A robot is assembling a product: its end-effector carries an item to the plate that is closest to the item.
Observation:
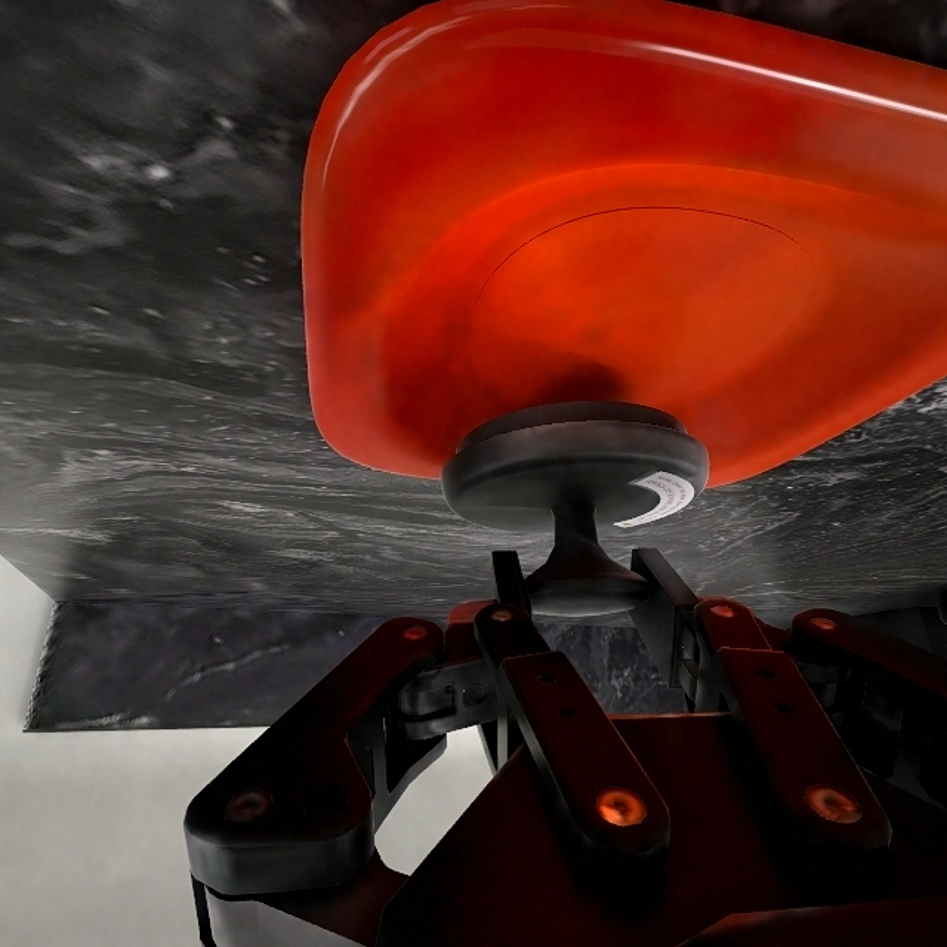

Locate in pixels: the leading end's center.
(568, 452)

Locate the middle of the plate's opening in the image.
(631, 385)

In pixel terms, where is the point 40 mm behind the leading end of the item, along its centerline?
(580, 589)

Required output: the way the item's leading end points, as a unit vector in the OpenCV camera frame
[-0.02, -0.94, 0.34]

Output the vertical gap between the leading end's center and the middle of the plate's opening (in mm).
1.6 mm

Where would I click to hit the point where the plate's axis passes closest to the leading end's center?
(632, 391)

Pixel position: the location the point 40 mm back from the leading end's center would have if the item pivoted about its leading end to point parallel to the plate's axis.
(579, 588)

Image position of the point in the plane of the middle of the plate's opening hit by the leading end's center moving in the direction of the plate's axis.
(568, 447)

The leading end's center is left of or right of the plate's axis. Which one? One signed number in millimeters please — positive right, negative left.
-17.9

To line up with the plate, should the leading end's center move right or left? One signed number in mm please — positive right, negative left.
17.9

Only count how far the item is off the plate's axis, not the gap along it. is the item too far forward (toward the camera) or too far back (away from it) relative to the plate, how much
too far back, 32.8 mm

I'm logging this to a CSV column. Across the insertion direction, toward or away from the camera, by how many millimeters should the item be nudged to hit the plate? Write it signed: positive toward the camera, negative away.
32.8

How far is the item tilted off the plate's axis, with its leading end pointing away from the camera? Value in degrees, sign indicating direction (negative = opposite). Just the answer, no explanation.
-2

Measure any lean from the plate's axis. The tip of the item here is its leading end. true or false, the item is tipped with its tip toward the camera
true
